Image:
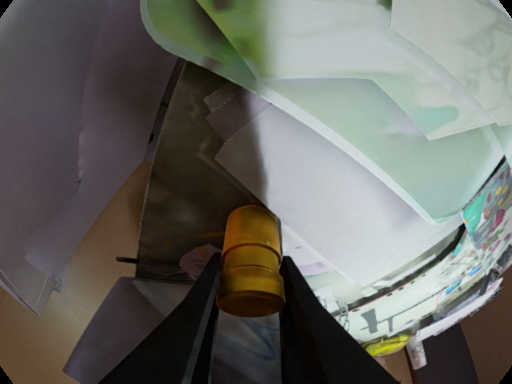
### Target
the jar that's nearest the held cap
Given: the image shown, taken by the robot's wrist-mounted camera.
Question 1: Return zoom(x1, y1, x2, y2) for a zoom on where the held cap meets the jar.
zoom(190, 230, 290, 330)
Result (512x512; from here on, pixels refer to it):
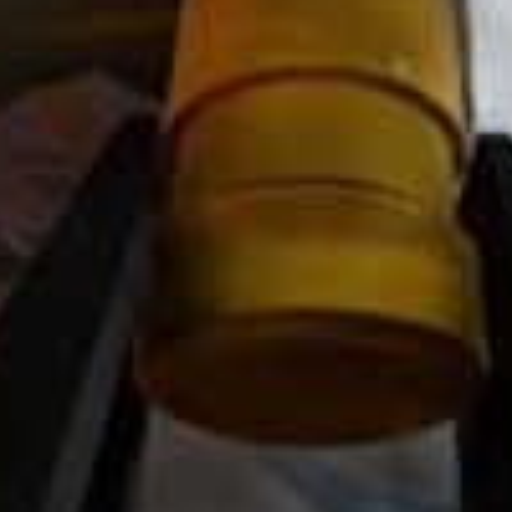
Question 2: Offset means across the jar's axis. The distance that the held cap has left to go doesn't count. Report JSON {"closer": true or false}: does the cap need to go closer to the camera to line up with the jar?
{"closer": true}
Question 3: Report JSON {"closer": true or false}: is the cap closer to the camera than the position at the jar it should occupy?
{"closer": false}
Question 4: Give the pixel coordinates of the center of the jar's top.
(313, 258)
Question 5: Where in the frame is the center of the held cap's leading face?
(311, 275)
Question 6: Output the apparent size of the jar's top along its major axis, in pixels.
290 px
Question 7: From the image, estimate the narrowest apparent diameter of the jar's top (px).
145 px
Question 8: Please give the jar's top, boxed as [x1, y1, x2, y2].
[168, 177, 458, 322]
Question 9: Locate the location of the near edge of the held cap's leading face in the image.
(313, 183)
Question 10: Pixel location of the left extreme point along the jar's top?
(167, 252)
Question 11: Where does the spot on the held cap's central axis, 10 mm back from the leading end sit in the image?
(309, 379)
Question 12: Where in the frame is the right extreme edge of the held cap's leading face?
(477, 275)
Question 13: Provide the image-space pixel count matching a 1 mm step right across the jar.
11.9
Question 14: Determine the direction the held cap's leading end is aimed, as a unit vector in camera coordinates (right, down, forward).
[0.00, -0.58, 0.82]
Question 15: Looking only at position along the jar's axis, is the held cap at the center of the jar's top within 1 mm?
yes
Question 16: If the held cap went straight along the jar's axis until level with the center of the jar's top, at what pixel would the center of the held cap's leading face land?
(312, 270)
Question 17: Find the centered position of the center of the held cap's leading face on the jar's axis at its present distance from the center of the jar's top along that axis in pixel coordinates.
(313, 263)
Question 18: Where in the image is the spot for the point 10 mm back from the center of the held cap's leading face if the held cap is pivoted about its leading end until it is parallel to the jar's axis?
(310, 379)
